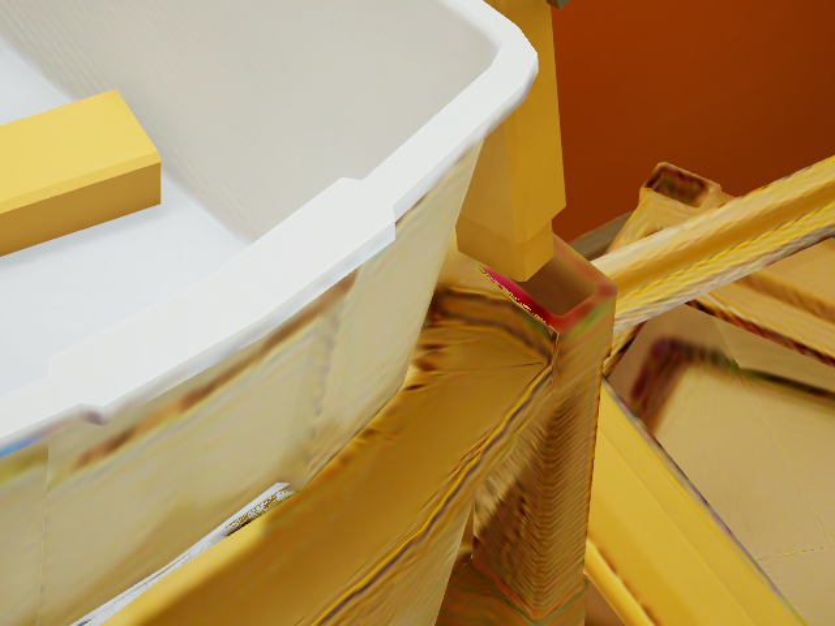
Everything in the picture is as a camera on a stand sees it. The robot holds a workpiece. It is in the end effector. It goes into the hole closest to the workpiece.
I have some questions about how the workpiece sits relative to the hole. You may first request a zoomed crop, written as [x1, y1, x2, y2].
[330, 100, 650, 420]
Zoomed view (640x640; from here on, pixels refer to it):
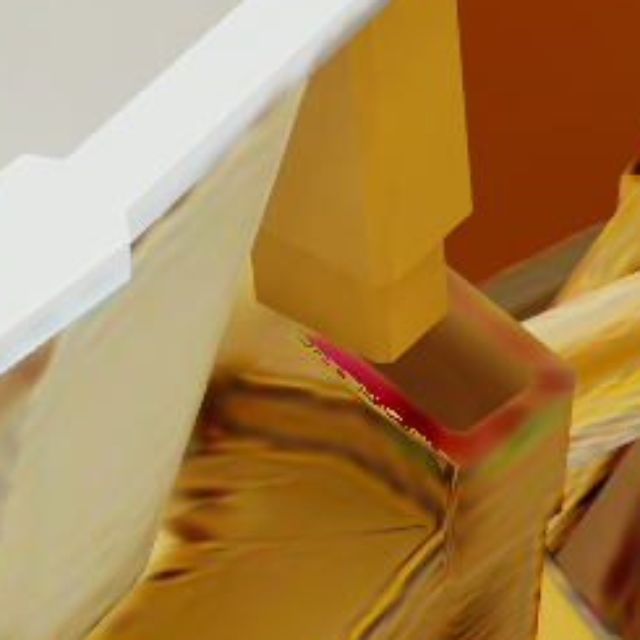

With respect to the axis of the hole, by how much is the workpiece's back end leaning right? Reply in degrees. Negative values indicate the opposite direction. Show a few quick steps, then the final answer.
Bottom at (350, 300)
30 mm back along its center line: (335, 145)
If it were straight, that would be at (357, 159)
The difference has a component of 22.9 px left
At about 7.14 px/mm, that's 22.9 / 7.14 = 3.2 mm
Its back end leans asin(3.2 / 30) = 6° that way, so its bottom points right
So: -6

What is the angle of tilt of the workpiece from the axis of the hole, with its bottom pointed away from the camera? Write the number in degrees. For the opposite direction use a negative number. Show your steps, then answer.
Bottom at (350, 300)
30 mm back along its center line: (335, 145)
If it were straight, that would be at (357, 159)
The difference has a component of 13.7 px away from the camera
At about 5.26 px/mm, that's 13.7 / 5.26 = 2.6 mm
Its back end leans asin(2.6 / 30) = 5° that way, so its bottom points toward the camera
So: -5

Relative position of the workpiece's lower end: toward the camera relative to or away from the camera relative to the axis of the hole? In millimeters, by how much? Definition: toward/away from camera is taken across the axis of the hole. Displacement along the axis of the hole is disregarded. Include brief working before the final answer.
Bottom at (350, 300), hole at (435, 353)
Gap along the axis ≈ 4.9 mm
Pushed straight in, it lands at (349, 322)
Its miss has a component of 26.4 px away from the camera
Scale that way ≈ 5.25 px/mm
Offset = 26.4 / 5.25 = 5.0 mm
So: Away, 5.0 mm

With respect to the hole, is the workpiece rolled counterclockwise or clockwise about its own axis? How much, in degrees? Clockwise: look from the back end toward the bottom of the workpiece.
Counterclockwise, 8°

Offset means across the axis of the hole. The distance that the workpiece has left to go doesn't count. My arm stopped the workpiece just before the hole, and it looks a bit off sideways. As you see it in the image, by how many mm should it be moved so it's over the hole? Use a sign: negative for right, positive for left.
-12.5 mm

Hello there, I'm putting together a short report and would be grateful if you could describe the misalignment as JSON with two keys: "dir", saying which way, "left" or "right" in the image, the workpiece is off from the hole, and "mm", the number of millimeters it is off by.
{"dir": "left", "mm": 12.5}

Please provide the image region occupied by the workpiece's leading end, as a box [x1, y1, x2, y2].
[246, 233, 456, 368]

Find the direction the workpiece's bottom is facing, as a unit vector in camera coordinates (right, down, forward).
[0.09, 0.71, 0.70]
